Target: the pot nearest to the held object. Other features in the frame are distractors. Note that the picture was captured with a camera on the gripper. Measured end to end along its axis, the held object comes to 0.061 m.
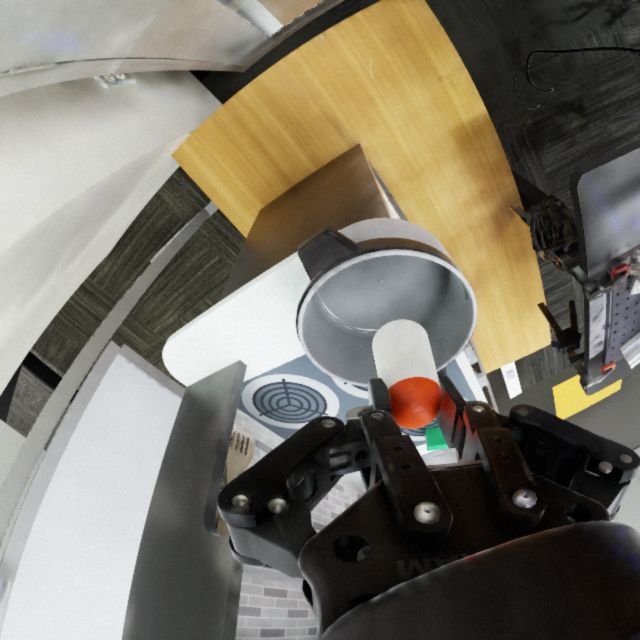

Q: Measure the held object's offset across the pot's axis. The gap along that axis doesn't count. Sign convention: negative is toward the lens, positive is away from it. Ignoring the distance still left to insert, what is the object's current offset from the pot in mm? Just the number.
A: -14.5

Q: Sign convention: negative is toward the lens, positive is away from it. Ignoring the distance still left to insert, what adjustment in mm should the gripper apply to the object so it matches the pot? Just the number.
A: 14.5

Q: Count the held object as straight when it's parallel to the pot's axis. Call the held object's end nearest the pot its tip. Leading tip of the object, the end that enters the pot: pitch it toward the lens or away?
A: Toward the lens

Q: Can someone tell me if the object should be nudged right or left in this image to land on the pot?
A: It should be nudged left.

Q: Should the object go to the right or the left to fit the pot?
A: It should go to the left.
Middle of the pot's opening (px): (389, 332)
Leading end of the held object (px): (399, 340)
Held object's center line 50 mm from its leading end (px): (413, 403)
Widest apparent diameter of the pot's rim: 173 px
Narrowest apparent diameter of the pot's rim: 128 px
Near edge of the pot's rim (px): (374, 257)
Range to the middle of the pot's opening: 22.5 cm
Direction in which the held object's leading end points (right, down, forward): [0.05, -0.55, 0.83]
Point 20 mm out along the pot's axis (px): (393, 354)
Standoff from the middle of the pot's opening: 23.6 mm
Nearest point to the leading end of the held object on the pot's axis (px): (394, 358)
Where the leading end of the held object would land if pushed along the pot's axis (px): (394, 314)
